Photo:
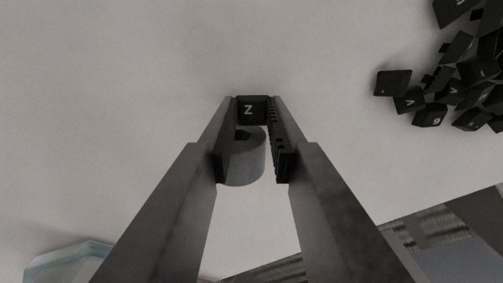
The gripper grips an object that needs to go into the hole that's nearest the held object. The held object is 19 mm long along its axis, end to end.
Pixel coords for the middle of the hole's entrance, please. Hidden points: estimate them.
[235, 134]

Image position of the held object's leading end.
[252, 126]

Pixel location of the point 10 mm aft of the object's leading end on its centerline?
[252, 111]

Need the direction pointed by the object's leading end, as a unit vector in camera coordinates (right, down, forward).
[0.01, 0.84, 0.54]

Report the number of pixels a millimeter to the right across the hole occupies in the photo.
1.7

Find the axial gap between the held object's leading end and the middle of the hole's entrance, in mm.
3.0

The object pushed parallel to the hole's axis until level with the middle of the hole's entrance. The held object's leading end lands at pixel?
[252, 131]

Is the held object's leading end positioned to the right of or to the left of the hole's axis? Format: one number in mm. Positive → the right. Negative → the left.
+10.2

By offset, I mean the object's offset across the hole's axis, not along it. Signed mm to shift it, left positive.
10.2 mm

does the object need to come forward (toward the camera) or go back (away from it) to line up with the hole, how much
forward, 3.5 mm

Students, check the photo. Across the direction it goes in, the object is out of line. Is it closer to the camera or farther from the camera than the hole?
Farther

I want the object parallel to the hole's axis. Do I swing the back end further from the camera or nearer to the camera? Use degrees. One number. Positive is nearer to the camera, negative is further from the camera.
0

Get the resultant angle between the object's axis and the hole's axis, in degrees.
0
